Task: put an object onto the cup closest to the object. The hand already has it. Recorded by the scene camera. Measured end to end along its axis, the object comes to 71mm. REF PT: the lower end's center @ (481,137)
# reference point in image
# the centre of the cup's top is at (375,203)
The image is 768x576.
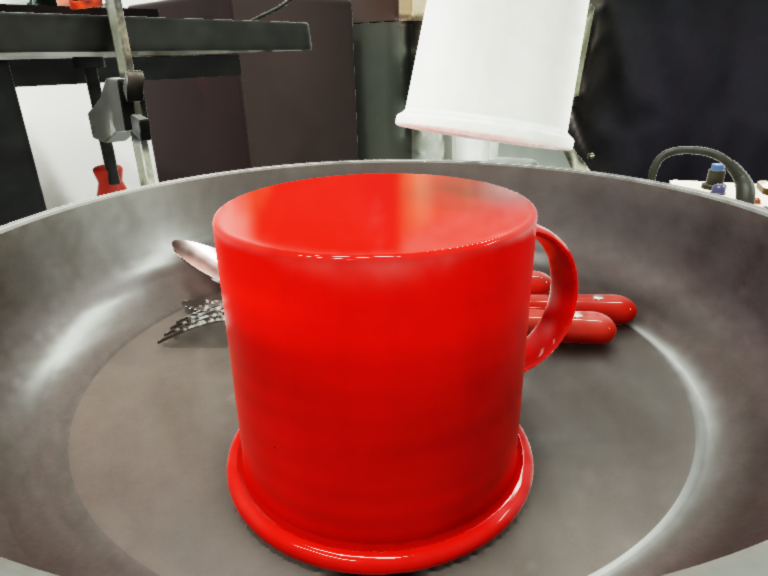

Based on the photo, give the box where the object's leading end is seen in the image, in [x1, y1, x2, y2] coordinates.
[394, 124, 572, 150]
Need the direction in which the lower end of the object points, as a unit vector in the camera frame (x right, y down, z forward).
[-0.14, 0.96, 0.25]
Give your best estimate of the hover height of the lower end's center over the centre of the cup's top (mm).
14 mm
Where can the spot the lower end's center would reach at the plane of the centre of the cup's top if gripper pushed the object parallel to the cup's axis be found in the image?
(479,191)
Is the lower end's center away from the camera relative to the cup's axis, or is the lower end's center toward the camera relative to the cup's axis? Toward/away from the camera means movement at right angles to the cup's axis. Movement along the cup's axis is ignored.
away
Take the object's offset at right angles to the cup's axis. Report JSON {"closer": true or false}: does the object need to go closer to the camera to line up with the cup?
{"closer": true}
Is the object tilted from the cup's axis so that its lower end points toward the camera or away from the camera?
toward
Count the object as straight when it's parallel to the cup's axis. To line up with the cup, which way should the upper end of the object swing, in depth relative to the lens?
Toward the lens
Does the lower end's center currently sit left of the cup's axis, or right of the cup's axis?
right
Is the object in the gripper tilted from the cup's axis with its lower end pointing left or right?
left
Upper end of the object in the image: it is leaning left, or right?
right
